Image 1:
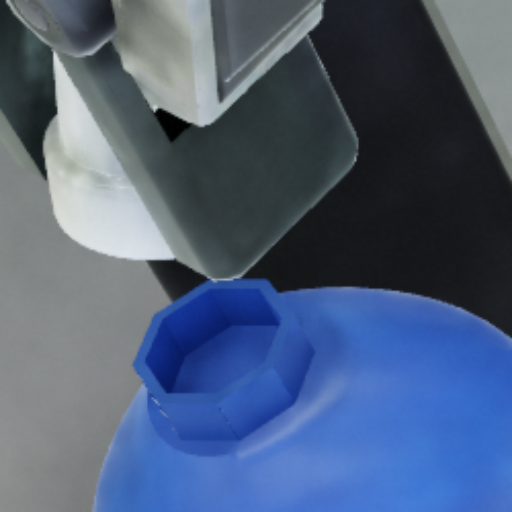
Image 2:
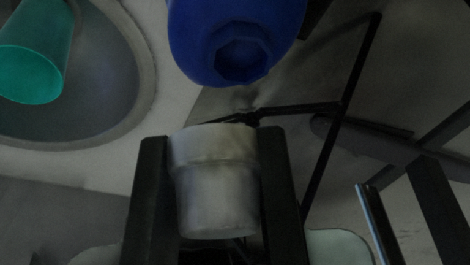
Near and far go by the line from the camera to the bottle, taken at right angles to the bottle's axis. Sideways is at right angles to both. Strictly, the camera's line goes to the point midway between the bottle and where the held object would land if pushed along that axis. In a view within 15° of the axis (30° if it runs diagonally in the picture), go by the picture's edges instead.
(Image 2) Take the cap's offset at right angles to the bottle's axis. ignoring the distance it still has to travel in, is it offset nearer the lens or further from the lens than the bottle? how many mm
further from the lens, 2.1 mm

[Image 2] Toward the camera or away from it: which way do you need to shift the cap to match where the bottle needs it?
Toward

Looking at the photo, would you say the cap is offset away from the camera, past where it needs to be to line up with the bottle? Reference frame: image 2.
Yes

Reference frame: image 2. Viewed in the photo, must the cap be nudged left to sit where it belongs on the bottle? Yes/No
No

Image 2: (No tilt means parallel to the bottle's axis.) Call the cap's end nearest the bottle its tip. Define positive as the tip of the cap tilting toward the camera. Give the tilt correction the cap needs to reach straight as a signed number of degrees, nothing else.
-20

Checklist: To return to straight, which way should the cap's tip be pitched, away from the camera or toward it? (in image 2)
The tip should be pitched 20° away from the camera.
